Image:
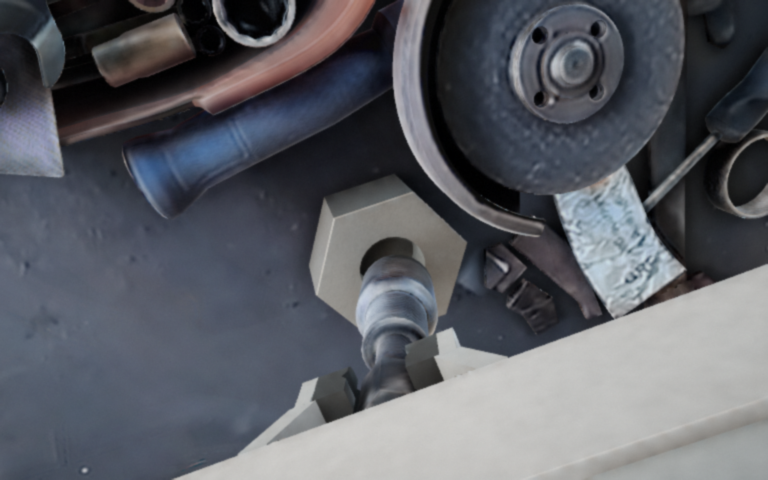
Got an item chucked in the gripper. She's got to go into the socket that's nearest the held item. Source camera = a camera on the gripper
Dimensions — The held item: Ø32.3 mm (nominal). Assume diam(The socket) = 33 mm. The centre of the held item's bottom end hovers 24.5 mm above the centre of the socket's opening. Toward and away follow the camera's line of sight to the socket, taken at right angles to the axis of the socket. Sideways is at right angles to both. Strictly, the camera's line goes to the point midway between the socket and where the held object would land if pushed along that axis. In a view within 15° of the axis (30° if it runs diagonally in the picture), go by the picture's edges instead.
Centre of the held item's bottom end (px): (397, 288)
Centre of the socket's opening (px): (392, 268)
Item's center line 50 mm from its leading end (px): (396, 331)
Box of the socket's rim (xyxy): [359, 236, 425, 299]
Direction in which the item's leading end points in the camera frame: [0.03, -0.24, 0.97]
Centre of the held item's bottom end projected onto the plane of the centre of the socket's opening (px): (386, 269)

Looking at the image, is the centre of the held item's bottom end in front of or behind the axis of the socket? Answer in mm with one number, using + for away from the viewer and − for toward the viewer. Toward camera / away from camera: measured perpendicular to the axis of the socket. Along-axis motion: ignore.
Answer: -2

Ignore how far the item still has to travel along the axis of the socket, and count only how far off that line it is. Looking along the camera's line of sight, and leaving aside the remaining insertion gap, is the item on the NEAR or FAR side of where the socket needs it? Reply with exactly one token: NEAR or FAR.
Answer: NEAR

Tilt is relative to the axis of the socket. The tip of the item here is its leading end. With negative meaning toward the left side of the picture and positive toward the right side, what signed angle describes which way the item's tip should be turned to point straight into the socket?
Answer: -9°

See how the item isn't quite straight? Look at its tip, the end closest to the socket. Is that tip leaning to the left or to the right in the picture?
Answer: Right

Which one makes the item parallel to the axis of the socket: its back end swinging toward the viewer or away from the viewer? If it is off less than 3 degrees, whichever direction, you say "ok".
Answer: Away

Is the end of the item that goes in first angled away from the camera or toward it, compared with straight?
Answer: away
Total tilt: 14 degrees
